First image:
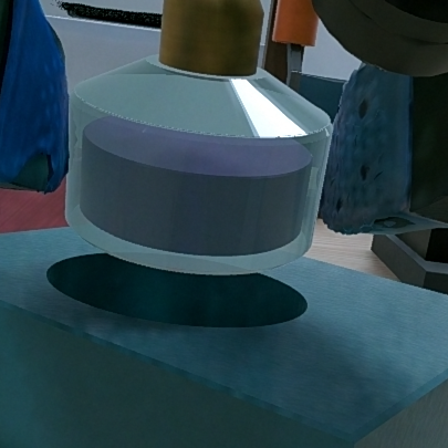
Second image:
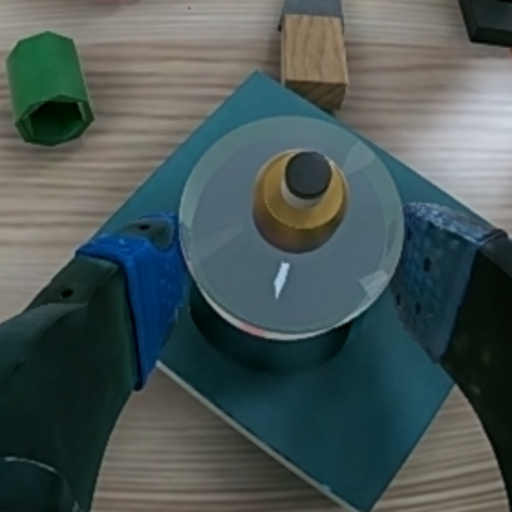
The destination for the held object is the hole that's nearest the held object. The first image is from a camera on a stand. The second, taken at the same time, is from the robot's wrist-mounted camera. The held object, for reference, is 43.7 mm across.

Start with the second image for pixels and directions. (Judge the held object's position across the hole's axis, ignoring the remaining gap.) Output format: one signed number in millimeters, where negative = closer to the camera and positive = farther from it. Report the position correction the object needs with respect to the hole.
-5.5
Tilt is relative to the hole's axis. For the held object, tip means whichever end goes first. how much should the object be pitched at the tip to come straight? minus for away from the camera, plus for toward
+10°
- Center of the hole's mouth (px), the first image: (179, 284)
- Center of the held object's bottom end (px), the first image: (190, 226)
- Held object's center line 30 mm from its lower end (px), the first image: (209, 51)
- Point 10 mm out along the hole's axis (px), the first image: (186, 229)
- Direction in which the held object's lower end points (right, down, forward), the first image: [-0.13, 0.89, 0.45]
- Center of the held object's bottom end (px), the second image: (285, 242)
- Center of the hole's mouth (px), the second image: (278, 279)
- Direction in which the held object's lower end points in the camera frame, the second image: [0.01, 0.29, 0.96]
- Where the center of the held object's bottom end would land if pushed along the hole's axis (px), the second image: (281, 257)
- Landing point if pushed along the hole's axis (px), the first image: (183, 277)
